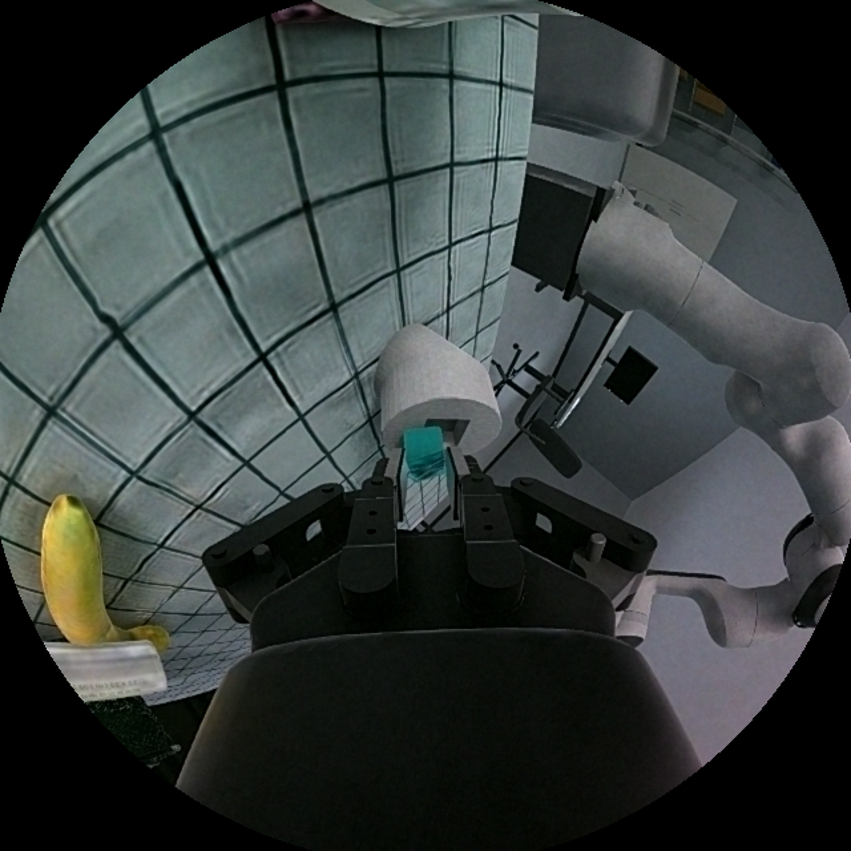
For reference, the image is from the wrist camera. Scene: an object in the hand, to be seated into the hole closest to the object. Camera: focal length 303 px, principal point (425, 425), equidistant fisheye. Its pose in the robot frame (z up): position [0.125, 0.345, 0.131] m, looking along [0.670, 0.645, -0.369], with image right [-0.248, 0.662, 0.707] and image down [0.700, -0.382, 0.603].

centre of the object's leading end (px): (424, 441)
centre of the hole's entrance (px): (442, 435)
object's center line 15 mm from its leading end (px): (426, 464)
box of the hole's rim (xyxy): [417, 418, 470, 449]
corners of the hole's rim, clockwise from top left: (426, 418), (470, 419), (455, 449), (417, 449)

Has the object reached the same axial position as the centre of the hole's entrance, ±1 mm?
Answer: yes
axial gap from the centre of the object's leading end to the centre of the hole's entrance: 0 mm
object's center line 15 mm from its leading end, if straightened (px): (427, 464)
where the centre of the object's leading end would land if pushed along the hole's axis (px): (424, 440)

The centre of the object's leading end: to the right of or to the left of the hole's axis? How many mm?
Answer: left, 10 mm

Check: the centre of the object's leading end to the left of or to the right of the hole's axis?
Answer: left

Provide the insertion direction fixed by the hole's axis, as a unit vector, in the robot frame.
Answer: [-0.19, 0.61, -0.77]

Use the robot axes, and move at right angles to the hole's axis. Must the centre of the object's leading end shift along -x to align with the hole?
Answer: yes

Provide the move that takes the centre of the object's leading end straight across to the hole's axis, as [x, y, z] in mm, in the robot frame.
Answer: [-6.6, 5.9, 6.3]

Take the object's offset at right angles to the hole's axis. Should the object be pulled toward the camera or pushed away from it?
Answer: pulled

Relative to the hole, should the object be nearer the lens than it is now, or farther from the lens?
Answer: Nearer

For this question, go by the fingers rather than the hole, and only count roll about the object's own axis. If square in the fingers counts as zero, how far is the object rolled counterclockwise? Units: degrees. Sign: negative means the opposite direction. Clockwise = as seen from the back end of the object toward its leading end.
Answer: +5

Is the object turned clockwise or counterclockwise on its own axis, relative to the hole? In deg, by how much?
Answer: counterclockwise, 16°

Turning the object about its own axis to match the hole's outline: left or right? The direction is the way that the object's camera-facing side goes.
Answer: right

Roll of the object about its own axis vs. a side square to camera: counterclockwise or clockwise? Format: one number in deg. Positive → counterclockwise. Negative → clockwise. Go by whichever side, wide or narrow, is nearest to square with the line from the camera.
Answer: +4
